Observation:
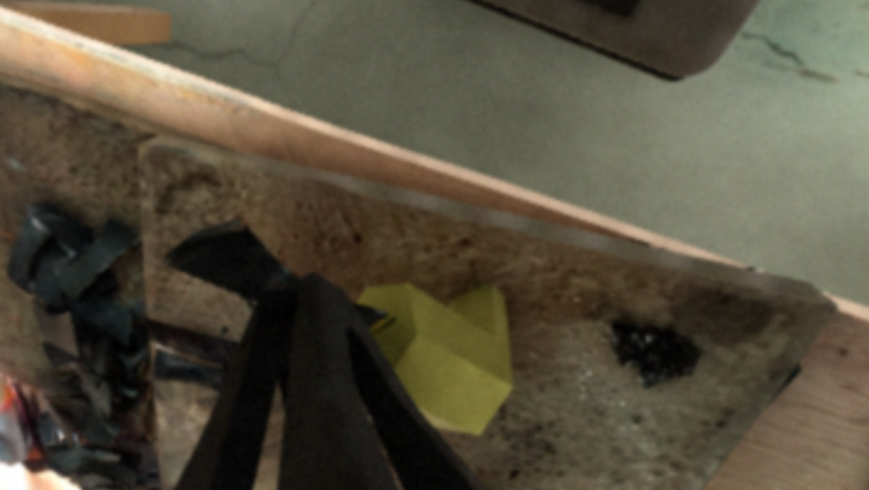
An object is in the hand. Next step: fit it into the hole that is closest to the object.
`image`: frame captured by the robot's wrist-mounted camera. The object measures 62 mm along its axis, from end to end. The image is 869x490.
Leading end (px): (363, 329)
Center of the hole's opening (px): (372, 334)
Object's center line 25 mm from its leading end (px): (309, 300)
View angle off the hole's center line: 52°
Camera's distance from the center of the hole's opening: 13.8 cm
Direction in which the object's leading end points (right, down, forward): [0.56, 0.43, 0.71]
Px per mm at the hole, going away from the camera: 2.1
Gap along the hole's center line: 3.4 mm
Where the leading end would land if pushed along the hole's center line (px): (371, 333)

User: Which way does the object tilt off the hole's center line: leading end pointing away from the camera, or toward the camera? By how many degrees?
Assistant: Away, 16°

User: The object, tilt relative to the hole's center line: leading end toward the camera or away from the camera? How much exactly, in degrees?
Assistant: Away, 16°

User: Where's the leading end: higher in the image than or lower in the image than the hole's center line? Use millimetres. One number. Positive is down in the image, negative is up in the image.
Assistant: -0.1
